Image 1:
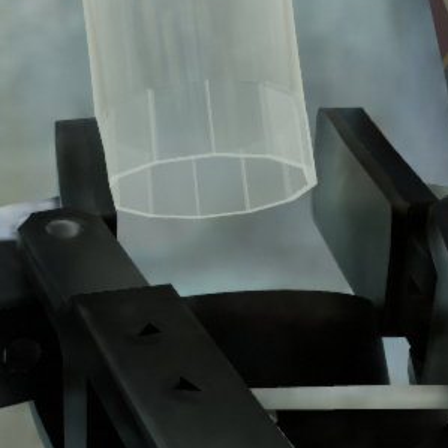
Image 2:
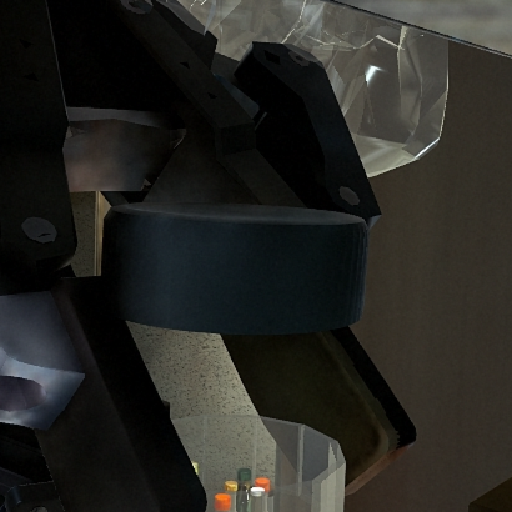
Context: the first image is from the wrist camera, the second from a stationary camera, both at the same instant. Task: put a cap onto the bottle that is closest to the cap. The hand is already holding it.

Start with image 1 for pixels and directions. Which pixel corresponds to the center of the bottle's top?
(205, 189)
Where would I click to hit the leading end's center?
(234, 316)
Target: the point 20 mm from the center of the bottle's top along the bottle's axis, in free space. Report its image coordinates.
(217, 311)
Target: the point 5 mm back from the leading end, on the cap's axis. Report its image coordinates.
(238, 349)
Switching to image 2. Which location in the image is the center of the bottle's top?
(230, 449)
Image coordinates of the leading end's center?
(232, 308)
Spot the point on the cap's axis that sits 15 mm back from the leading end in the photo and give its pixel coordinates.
(236, 212)
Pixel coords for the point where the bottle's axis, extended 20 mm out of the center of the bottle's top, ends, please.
(235, 321)
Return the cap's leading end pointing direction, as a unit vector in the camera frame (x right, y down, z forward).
[-0.05, 1.00, 0.07]
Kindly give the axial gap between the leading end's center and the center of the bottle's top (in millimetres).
21.4 mm
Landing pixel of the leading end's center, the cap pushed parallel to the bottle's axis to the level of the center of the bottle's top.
(227, 440)
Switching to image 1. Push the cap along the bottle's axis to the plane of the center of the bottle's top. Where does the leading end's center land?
(220, 183)
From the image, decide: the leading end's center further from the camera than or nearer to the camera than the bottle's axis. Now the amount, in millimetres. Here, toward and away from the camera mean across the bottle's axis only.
Nearer, 2.7 mm
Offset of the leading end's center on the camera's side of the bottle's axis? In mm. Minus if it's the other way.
2.7
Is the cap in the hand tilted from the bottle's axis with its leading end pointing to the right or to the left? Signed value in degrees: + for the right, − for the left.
-0.5
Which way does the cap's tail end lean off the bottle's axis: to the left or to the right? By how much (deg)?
Right, 0.5°
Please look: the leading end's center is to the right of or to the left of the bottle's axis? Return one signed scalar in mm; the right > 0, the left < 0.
2.5
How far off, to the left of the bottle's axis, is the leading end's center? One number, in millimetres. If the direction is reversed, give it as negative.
-2.5
